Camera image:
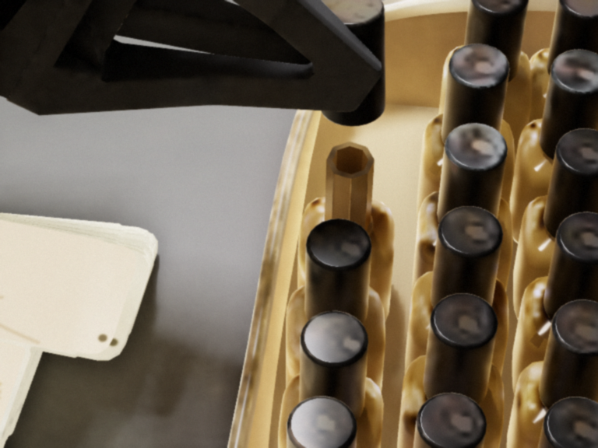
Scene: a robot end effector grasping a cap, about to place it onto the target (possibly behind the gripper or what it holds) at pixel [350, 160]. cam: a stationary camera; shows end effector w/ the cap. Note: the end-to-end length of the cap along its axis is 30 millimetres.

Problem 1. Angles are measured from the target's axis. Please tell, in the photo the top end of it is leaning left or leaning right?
left

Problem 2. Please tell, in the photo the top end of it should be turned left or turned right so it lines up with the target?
right

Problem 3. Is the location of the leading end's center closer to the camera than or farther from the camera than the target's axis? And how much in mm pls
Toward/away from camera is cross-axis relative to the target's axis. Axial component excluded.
0 mm

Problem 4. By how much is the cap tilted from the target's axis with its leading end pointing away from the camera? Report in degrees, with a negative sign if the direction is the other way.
-13

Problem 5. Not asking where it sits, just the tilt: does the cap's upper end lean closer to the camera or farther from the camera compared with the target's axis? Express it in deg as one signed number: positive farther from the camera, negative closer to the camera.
13
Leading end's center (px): (352, 108)
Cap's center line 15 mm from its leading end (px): (351, 57)
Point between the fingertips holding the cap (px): (369, 72)
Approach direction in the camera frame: [-0.01, 0.60, 0.80]
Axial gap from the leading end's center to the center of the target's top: 20 mm
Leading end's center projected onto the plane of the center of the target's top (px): (350, 160)
